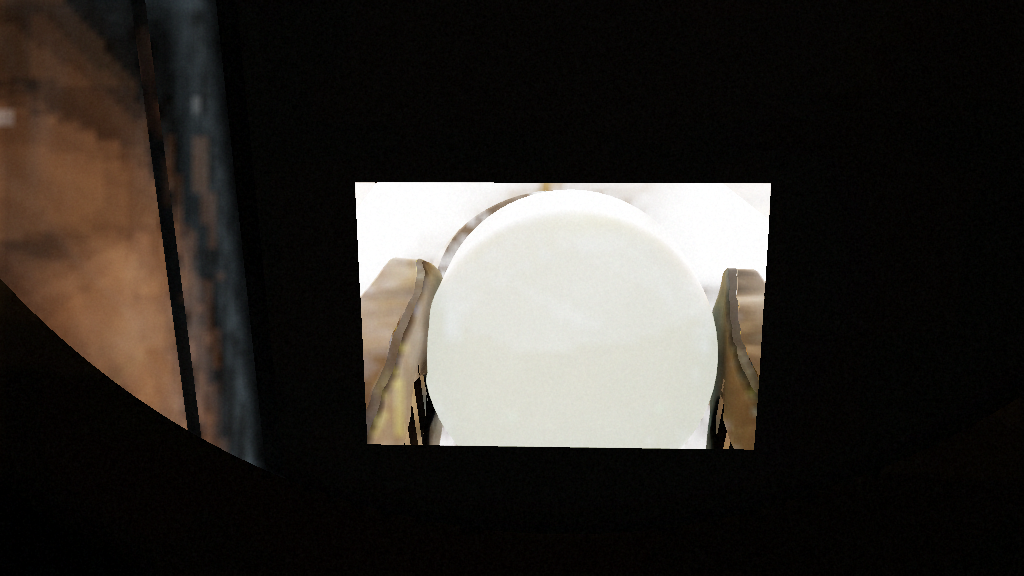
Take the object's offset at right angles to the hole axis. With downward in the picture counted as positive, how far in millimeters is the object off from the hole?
-1.8 mm
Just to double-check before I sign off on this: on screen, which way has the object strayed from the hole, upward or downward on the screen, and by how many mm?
Upward, 1.8 mm
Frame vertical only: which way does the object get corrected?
Toward the bottom
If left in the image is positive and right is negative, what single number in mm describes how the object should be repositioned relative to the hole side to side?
+1.5 mm
